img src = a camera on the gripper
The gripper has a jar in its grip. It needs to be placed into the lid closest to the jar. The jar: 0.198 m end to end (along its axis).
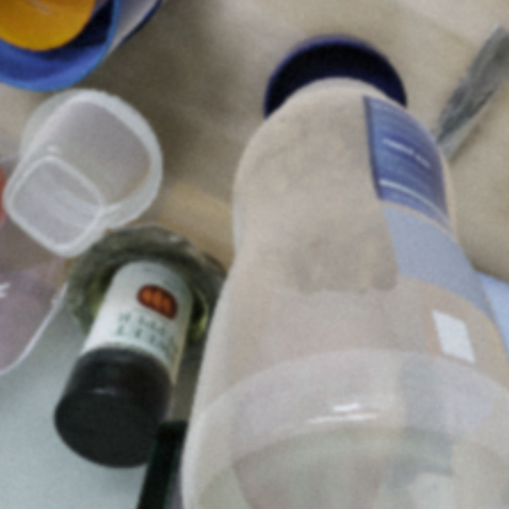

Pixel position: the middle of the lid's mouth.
[335, 109]

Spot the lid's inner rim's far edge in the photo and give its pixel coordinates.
[341, 171]

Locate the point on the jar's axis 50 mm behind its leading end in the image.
[342, 195]

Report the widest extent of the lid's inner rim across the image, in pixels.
136 px

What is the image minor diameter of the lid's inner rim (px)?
127 px

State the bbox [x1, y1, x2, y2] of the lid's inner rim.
[267, 44, 403, 171]

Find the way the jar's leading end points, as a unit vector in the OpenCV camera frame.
[0.03, -0.61, 0.79]

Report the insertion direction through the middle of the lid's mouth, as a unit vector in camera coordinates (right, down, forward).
[0.03, -0.55, 0.83]

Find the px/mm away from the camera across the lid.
2.1

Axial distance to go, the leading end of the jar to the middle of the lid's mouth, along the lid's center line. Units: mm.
Can't tell exactly from this far: probably 0 to 31 mm. A closer look would help.

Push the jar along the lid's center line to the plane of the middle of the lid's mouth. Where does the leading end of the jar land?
[337, 134]

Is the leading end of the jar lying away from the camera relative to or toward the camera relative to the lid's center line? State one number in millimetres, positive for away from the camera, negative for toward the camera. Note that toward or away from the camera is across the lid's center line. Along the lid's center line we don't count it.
12.3

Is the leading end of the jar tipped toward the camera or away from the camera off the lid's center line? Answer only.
toward

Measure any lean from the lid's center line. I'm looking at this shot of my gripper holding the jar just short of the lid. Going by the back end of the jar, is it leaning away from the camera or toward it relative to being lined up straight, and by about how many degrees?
Away from the camera, 4°
